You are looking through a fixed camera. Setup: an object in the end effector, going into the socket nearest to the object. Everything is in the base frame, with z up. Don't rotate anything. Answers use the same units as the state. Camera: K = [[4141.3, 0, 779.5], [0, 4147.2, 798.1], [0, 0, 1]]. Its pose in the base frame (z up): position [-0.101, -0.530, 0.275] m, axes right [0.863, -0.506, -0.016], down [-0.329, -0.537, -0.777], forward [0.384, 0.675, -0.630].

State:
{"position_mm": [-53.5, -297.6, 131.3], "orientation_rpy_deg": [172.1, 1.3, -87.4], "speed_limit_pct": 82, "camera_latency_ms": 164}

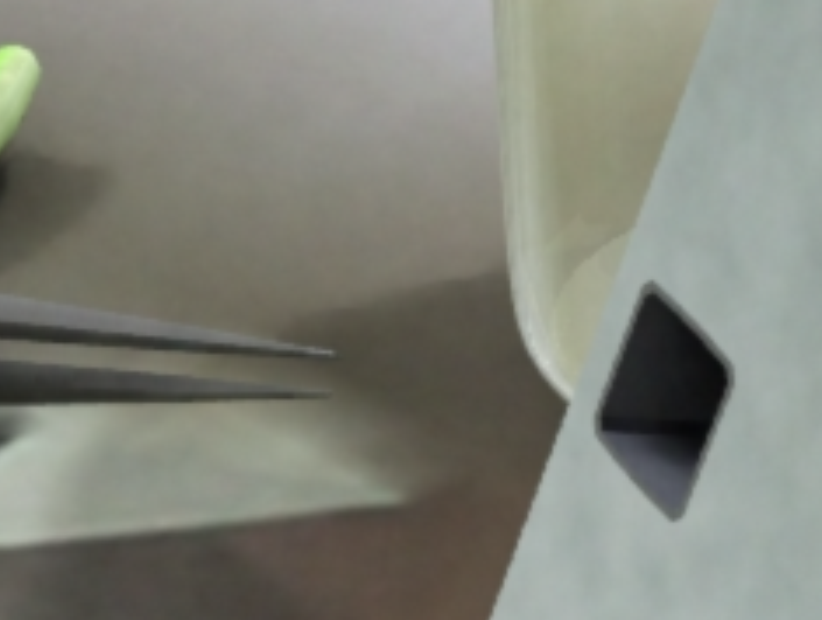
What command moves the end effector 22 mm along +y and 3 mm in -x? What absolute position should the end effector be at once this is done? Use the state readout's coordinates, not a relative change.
[-56.5, -275.6, 131.3]
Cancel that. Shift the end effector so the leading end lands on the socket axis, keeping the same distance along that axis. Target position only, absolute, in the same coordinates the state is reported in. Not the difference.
[-54.0, -295.5, 130.0]
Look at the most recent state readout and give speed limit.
82%
